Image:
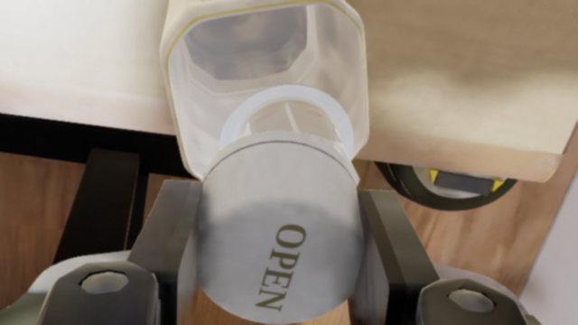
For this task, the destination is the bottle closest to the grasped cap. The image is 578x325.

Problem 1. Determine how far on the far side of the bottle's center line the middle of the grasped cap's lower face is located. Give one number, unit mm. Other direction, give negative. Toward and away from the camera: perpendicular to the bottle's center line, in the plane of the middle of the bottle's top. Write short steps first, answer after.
Leading end at (278, 196), bottle at (300, 186)
Gap along the axis ≈ 7.7 mm
Pushed straight on, it lands at (273, 178)
Its miss has a component of 15.7 px closer to the camera
Scale that way ≈ 4.08 px/mm
Offset = 15.7 / 4.08 = 3.8 mm
Answer: -3.8
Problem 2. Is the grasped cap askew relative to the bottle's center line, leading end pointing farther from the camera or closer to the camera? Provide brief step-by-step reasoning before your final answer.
Leading end at (278, 196)
20 mm back along its center line: (279, 265)
If it were straight, that would be at (293, 255)
The difference has a component of 7.2 px farther from the camera
At about 4.75 px/mm, that's 7.2 / 4.75 = 1.5 mm
Its back end leans asin(1.5 / 20) = 4° that way, so its leading end points closer to the camera
Answer: Closer
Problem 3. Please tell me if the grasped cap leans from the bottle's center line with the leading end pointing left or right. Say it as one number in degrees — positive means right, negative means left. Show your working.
Leading end at (278, 196)
20 mm back along its center line: (279, 265)
If it were straight, that would be at (293, 255)
The difference has a component of 16.8 px left
At about 5.88 px/mm, that's 16.8 / 5.88 = 2.9 mm
Its back end leans asin(2.9 / 20) = 8° that way, so its leading end points right
Answer: 8
